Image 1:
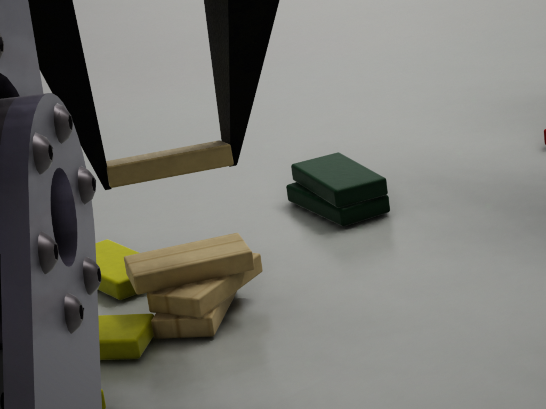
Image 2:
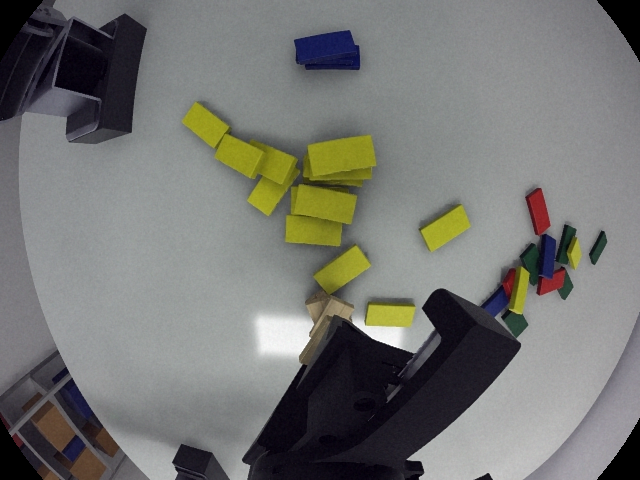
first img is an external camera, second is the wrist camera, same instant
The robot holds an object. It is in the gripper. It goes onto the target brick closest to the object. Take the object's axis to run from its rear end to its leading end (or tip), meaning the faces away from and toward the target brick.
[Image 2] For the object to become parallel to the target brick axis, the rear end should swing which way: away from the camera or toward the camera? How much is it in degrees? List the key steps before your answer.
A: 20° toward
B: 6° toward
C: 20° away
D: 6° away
If it were straight, the object would be seen about 36° from end-on
It's seen about 42° from end-on
Its rear end leans 42 - 36 = 6° away from the camera, so its leading end points toward the camera
=> B

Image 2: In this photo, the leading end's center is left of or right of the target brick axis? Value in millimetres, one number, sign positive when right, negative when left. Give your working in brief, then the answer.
Leading end at (324, 340), target brick at (331, 323)
Gap along the axis ≈ 30.2 mm
Pushed straight on, it lands at (325, 318)
Its miss has a component of 5.5 px left
Scale that way ≈ 1.29 px/mm
Offset = 5.5 / 1.29 = 4.3 mm
=> -4.3

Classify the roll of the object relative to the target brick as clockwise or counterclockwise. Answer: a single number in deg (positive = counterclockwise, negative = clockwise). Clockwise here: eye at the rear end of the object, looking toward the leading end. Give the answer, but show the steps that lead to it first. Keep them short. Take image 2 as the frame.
Across its leading end, its midline runs from (311, 336) to (337, 344)
Matched to the target brick, that would run from (311, 336) to (338, 344)
So it's rolled about 2° clockwise
=> -2

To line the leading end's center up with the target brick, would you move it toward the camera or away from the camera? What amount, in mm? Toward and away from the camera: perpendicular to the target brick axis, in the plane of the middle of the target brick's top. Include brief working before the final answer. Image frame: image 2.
Image 2: leading end at (324, 340), target brick at (331, 323)
Image 1: leading end at (168, 174), target brick at (187, 253)
Let g be the gap along the axis, d the offset away from image 2's camera, and s the offset to the right in image 2
s ≈ -4.2 mm
In image 2 it looks 11.6 mm out along the axis: 0.53 g + 0.85 d + 0.02 s = 11.6
In image 1 it looks 26.1 mm out along the axis: 0.94 g + 0.2 d + 0.29 s = 26.1
Solving: g = 30.1 mm, d = -5.0 mm
=> away, 5.0 mm

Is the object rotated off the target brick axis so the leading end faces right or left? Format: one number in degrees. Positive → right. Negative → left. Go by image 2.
-10

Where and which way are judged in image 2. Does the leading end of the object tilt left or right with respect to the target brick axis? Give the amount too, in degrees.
left, 10°
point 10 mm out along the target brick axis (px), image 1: (182, 225)
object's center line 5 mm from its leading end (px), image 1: (166, 158)
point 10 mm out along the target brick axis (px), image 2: (331, 330)
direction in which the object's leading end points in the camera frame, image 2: [-0.14, -0.32, 0.94]
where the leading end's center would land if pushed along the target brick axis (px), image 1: (182, 261)

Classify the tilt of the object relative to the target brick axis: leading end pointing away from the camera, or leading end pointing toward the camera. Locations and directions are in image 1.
toward

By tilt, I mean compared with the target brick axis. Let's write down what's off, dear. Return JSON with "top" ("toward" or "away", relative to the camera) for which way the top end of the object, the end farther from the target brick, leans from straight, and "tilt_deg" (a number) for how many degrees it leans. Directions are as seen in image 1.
{"top": "away", "tilt_deg": 12}
